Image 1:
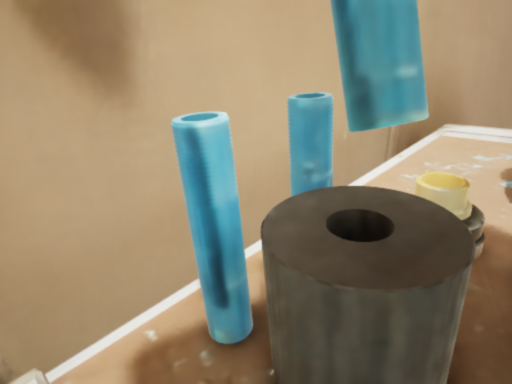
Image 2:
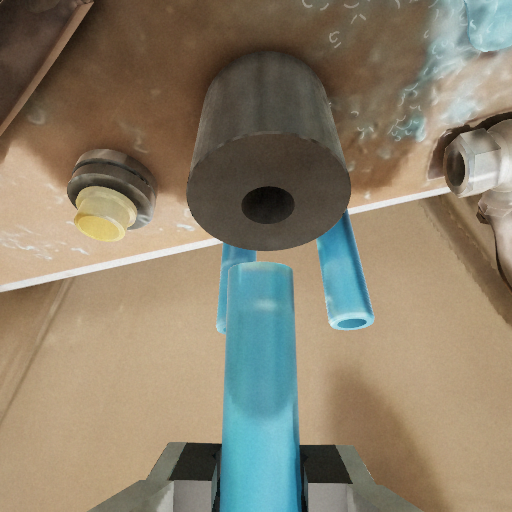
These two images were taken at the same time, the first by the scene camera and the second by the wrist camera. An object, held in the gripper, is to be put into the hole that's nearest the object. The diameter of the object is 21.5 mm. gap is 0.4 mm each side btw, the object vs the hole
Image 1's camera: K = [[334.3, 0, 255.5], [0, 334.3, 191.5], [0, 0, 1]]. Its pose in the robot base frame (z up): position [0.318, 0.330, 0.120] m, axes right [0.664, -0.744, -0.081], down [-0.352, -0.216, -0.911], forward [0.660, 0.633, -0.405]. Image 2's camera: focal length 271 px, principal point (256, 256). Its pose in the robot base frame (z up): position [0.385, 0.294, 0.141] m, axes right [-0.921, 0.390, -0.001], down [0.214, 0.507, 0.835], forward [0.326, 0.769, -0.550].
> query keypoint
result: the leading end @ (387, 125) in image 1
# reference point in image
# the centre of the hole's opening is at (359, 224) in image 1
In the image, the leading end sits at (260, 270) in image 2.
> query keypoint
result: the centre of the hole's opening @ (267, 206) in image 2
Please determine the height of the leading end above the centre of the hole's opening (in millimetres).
34

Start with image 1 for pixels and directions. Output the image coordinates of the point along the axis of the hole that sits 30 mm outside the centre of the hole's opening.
(363, 138)

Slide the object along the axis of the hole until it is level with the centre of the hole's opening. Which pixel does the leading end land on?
(379, 228)

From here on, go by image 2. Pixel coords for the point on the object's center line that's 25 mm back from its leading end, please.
(260, 349)

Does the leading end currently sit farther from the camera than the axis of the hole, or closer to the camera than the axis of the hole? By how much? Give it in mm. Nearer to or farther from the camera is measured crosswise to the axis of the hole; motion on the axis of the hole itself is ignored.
6 mm closer

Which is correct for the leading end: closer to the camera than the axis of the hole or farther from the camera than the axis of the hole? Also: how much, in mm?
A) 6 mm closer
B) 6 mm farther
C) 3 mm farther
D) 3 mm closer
A

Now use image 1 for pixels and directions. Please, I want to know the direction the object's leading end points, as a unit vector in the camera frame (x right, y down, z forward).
[0.19, 0.97, 0.16]

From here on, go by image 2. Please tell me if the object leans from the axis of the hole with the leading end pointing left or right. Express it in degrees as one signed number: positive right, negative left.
1

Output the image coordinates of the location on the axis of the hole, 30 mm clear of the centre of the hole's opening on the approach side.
(269, 267)

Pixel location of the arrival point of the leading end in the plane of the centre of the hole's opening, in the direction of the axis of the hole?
(259, 196)

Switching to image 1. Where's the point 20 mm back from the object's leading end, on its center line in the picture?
(378, 53)

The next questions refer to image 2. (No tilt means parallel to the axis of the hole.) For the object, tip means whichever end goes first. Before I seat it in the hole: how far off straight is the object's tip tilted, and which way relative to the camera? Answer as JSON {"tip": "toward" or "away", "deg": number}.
{"tip": "toward", "deg": 15}

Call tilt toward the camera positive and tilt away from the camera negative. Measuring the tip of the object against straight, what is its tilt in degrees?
+15°

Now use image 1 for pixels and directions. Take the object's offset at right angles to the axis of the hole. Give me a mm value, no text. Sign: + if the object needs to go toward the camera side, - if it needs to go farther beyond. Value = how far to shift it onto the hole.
-2

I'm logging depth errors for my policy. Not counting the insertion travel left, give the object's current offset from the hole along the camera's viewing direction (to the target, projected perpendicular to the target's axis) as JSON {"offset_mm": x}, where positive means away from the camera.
{"offset_mm": -2}
